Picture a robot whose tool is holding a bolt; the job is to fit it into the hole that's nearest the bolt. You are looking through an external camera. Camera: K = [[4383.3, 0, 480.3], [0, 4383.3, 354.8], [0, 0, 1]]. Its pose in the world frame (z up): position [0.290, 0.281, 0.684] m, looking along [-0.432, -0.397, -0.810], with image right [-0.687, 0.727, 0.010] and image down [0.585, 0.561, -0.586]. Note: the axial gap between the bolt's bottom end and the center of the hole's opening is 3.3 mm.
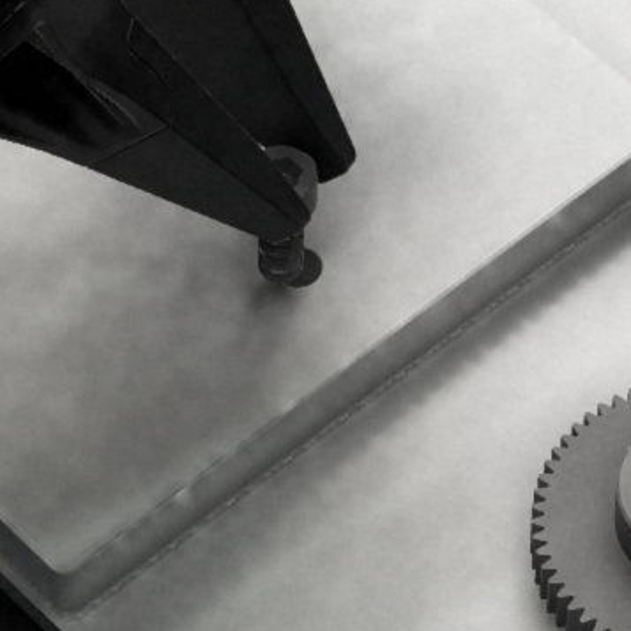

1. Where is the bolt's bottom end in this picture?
x=280, y=265
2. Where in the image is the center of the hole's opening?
x=297, y=266
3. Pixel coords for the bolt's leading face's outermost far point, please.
x=280, y=247
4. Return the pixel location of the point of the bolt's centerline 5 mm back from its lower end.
x=280, y=249
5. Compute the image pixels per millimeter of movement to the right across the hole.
5.5
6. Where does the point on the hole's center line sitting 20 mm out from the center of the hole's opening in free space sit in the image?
x=294, y=199
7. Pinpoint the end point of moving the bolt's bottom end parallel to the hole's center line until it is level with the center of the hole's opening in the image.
x=281, y=276
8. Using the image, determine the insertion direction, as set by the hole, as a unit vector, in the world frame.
[0.00, 0.00, -1.00]
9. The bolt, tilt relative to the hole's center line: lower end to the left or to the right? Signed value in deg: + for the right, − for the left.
-2
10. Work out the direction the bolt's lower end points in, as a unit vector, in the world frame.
[0.00, -0.05, -1.00]
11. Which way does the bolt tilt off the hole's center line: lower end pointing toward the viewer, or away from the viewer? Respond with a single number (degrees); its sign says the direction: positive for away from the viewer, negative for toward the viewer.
2
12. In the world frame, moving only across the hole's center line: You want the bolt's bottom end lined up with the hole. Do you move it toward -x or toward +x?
-x
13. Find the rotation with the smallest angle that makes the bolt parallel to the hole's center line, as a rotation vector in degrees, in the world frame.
[3, 0, 0]
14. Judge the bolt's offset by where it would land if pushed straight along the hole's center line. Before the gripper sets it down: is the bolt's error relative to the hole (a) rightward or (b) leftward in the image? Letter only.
b
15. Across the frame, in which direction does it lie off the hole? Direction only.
left
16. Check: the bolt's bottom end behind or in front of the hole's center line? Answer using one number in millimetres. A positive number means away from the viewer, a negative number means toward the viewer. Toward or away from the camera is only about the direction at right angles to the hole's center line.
-2.1
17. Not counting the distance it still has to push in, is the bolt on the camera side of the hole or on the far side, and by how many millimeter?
On the camera side, 2.1 mm.
